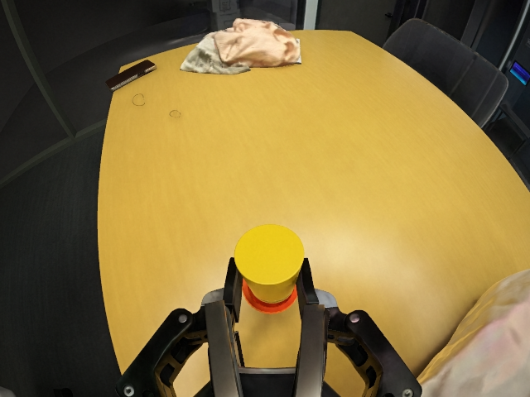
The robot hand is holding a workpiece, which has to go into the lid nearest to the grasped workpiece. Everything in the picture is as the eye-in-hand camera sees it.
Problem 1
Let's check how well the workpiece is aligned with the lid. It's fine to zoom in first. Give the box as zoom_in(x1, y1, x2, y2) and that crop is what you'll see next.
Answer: zoom_in(220, 230, 330, 340)
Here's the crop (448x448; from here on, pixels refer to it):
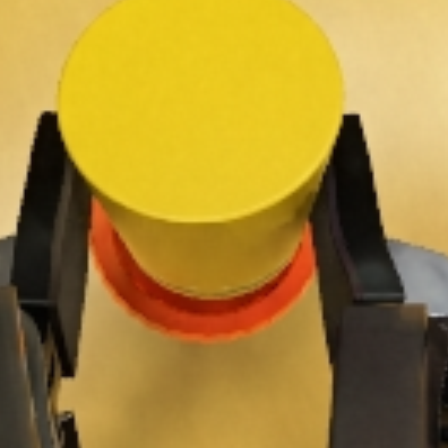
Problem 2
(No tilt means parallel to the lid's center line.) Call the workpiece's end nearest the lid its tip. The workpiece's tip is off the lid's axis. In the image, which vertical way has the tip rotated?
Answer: Down
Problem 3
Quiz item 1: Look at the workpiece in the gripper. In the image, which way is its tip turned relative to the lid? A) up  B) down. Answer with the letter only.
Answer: B
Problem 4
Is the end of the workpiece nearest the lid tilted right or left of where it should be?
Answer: right
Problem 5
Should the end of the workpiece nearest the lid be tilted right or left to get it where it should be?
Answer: left
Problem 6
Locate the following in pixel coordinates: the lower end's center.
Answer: [214, 214]
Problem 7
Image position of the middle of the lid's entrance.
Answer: [207, 222]
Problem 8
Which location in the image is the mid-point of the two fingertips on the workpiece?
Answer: [202, 149]
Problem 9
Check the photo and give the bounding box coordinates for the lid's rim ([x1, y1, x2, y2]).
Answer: [113, 133, 302, 314]
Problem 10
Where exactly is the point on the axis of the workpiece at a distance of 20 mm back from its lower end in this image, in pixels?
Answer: [209, 171]
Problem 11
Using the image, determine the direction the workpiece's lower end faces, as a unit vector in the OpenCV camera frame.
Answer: [0.07, 0.68, 0.73]
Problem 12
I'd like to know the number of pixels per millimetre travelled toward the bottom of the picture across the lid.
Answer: 4.7
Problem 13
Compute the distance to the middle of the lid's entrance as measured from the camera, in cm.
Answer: 19.7 cm
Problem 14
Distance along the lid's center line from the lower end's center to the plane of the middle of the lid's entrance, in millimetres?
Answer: Unclear when looking along the axis: roughly 10 to 31 mm. A side view would settle it.
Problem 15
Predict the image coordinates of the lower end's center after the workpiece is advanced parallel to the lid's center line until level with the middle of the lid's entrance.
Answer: [210, 229]
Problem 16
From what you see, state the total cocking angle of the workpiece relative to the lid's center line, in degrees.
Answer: 12
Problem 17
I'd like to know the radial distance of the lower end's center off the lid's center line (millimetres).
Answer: 1.6
